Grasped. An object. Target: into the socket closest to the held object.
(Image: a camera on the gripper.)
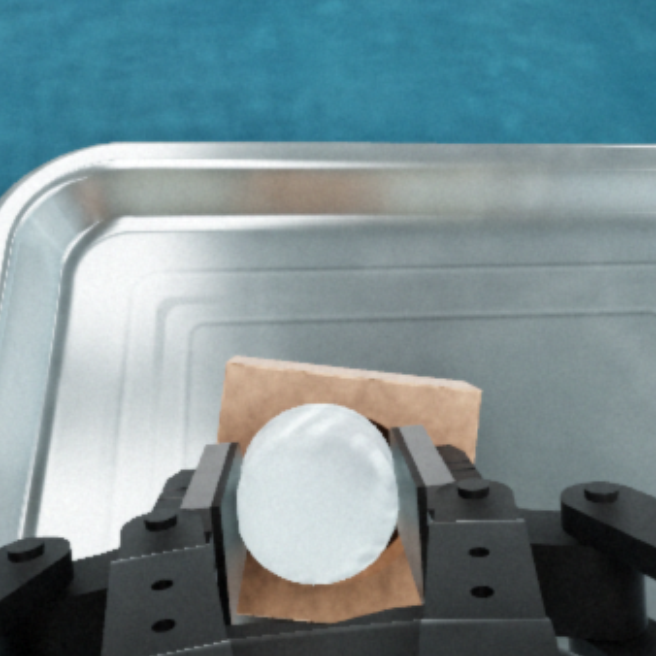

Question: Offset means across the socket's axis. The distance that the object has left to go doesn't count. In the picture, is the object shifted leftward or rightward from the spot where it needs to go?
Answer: It's shifted leftward.

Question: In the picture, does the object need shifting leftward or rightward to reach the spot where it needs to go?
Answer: It needs shifting rightward.

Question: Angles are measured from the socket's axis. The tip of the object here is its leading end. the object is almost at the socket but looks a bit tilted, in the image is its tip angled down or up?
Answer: its tip is angled up.

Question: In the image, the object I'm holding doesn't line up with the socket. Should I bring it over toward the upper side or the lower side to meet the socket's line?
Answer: lower
